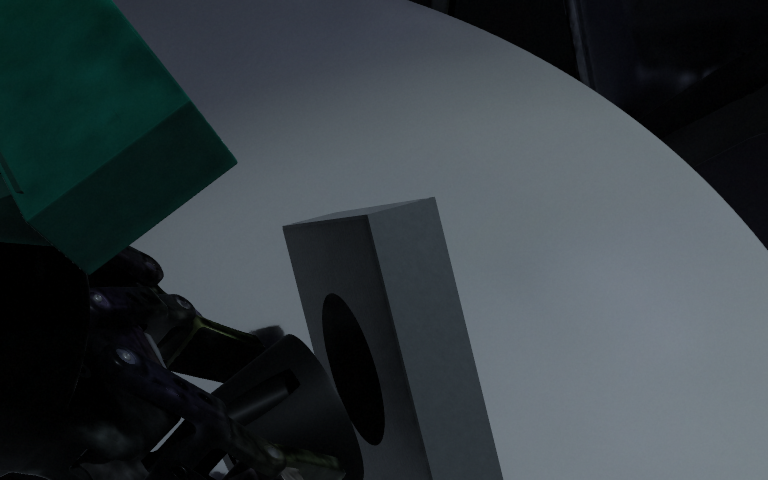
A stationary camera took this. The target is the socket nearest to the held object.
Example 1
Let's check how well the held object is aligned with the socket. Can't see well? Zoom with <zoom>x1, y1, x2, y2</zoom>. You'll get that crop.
<zoom>190, 180, 480, 470</zoom>
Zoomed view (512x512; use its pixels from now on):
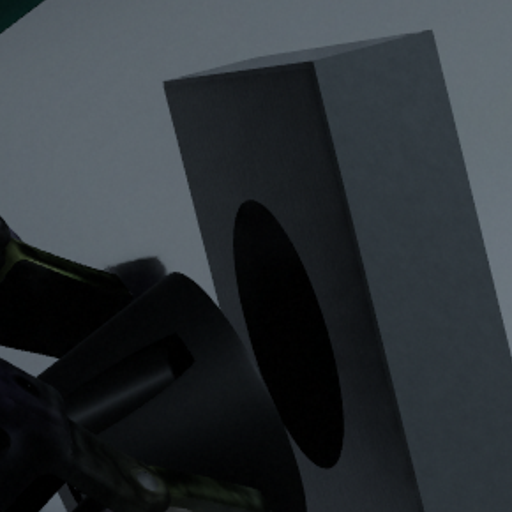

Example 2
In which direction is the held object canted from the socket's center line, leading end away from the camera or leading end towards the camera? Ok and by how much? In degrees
1.0° away

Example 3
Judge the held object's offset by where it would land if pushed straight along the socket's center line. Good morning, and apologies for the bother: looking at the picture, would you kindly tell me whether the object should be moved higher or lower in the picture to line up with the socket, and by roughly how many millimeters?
Higher, by 11 mm

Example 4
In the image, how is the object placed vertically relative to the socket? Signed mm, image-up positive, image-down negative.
-11 mm

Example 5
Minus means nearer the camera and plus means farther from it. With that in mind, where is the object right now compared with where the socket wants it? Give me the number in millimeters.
-22 mm

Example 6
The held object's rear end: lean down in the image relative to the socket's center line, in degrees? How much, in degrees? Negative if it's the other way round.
8.2
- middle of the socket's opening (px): (285, 334)
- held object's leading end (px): (231, 405)
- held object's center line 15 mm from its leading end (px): (170, 436)
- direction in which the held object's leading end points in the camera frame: [0.85, -0.38, 0.37]
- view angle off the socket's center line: 74.1°
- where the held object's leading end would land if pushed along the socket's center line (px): (327, 374)
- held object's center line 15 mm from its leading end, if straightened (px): (166, 427)
